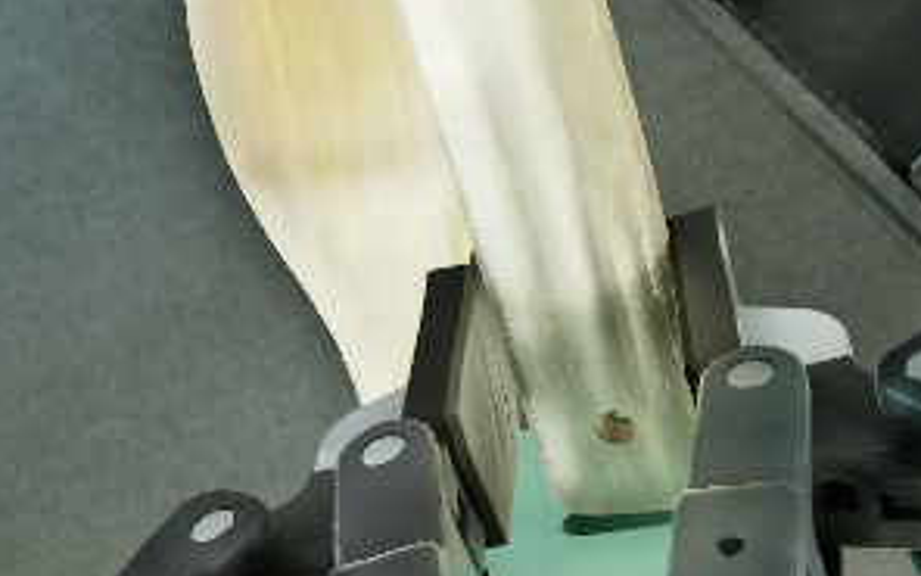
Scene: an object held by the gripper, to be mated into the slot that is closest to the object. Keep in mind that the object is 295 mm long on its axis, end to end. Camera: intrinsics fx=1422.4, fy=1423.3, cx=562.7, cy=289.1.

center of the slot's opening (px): (646, 513)
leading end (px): (640, 499)
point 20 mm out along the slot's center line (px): (610, 404)
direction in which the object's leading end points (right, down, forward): [0.24, 0.76, 0.61]
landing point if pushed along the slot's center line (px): (643, 508)
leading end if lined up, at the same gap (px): (643, 504)
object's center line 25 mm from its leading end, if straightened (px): (595, 362)

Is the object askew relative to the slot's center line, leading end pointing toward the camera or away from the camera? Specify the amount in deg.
away, 14°

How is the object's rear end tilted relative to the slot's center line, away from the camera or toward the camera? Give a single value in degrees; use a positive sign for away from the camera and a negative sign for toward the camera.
-14
